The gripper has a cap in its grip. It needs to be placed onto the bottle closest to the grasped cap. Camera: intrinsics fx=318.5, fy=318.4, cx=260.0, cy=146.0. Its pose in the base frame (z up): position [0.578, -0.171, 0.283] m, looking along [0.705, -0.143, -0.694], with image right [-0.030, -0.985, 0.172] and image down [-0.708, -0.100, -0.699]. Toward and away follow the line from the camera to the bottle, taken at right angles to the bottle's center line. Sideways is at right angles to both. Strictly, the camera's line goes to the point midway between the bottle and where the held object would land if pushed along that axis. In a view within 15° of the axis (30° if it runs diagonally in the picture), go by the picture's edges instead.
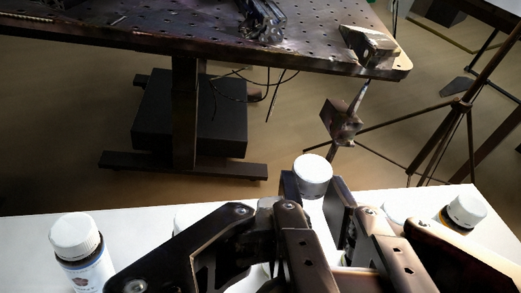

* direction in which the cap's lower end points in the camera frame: [-0.09, 0.70, 0.71]
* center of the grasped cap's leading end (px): (308, 184)
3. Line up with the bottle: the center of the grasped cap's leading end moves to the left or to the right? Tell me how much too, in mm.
right, 3.0 mm
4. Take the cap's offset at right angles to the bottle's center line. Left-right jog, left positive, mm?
-3.0 mm
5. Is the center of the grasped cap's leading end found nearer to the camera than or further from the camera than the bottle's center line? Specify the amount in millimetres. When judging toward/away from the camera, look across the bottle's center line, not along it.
nearer, 2.2 mm
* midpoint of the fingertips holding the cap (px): (308, 189)
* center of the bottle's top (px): (298, 218)
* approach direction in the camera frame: [-0.17, 0.70, 0.69]
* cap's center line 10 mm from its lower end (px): (311, 172)
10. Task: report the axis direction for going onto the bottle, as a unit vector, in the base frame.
[0.00, 0.00, -1.00]
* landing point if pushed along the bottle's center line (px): (292, 218)
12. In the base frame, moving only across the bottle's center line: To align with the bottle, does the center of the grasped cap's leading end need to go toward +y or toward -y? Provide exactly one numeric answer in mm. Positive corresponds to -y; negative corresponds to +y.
3.6
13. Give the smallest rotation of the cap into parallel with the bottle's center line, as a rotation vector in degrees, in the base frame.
[5, 0, 0]
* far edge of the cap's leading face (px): (314, 171)
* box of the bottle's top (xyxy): [285, 207, 310, 229]
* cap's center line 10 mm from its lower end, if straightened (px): (313, 172)
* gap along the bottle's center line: 34.8 mm
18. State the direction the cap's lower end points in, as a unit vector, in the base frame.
[0.00, -0.08, -1.00]
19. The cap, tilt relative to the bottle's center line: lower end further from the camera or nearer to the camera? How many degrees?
further, 2.3°
